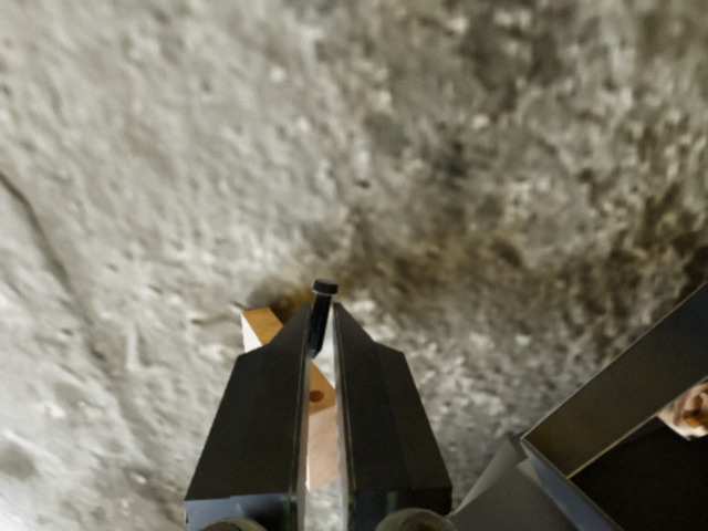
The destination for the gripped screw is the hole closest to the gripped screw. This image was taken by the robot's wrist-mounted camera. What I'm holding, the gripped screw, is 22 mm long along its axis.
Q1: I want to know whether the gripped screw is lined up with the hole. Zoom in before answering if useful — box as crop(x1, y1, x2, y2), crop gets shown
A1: crop(210, 240, 430, 460)
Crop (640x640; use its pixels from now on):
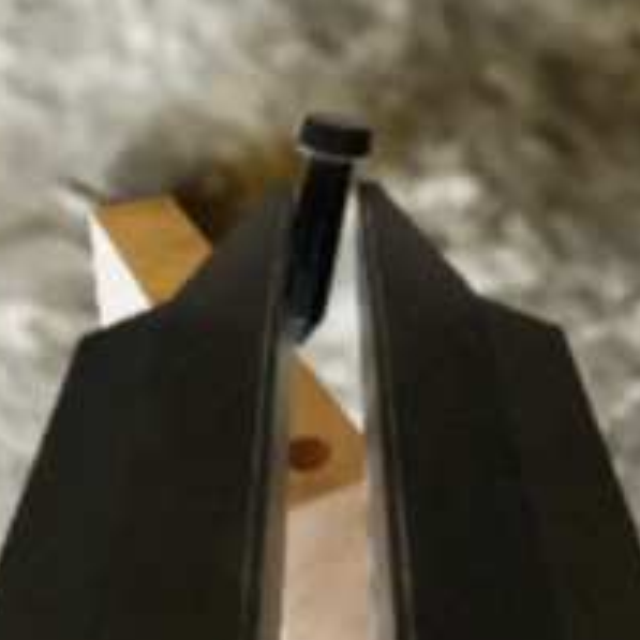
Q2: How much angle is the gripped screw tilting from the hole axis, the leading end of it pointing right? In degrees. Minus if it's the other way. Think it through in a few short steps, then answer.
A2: Leading end at [296, 344]
20 mm back along its center line: [334, 141]
If it were straight, that would be at [290, 152]
The difference has a component of 44.6 px right
At about 11.04 px/mm, that's 44.6 / 11.04 = 4.0 mm
Its back end leans asin(4.0 / 20) = 12° that way, so its leading end points left
Final answer: -12
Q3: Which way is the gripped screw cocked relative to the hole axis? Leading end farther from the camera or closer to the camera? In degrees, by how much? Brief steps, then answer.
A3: If it were straight, the gripped screw would be seen about 56° from end-on
It's seen about 68° from end-on
Its back end leans 68 - 56 = 12° farther from the camera, so its leading end points closer to the camera
Final answer: closer, 12°
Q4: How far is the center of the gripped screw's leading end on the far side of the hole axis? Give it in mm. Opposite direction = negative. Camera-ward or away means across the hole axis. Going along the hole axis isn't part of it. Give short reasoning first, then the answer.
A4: Leading end at [296, 344], hole at [306, 454]
Gap along the axis ≈ 16.8 mm
Pushed straight in, it lands at [299, 486]
Its miss has a component of 31.7 px closer to the camera
Scale that way ≈ 6.77 px/mm
Offset = 31.7 / 6.77 = 4.7 mm
Final answer: -4.7
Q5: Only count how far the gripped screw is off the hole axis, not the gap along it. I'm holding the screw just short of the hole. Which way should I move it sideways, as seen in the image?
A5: Right.
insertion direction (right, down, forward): [-0.02, 0.94, 0.33]
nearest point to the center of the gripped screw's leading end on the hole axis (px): [302, 316]
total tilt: 17°
